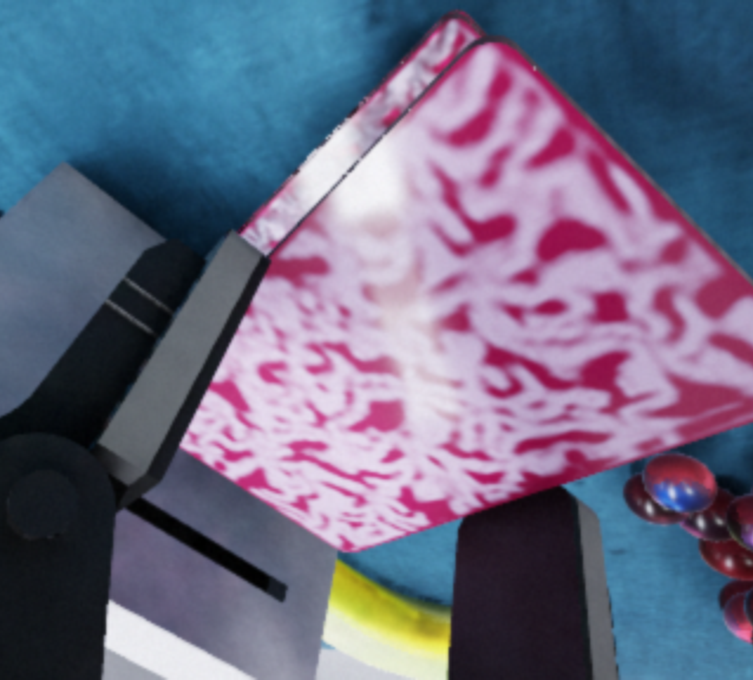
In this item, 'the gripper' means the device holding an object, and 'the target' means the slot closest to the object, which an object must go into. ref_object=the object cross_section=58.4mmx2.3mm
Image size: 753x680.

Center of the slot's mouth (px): [167, 523]
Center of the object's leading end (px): [242, 482]
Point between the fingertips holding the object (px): [380, 413]
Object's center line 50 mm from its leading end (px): [416, 381]
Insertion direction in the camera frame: [-0.59, 0.46, 0.66]
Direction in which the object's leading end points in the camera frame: [-0.54, 0.47, 0.69]
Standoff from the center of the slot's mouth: 22 mm
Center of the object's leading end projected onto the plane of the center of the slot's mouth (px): [190, 509]
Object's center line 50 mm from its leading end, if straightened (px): [429, 384]
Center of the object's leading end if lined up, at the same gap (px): [219, 496]
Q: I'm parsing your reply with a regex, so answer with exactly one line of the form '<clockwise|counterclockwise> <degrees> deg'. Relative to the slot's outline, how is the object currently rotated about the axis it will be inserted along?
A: clockwise 2 deg
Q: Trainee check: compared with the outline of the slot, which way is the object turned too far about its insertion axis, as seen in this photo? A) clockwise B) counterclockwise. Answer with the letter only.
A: A
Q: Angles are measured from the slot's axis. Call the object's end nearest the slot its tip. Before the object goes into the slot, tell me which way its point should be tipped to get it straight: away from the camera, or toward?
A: Toward
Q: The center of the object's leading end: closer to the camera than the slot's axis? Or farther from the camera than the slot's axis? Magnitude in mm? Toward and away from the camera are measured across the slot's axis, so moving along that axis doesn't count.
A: Farther, 7 mm
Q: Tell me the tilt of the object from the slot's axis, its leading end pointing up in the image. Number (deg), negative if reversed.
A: -1
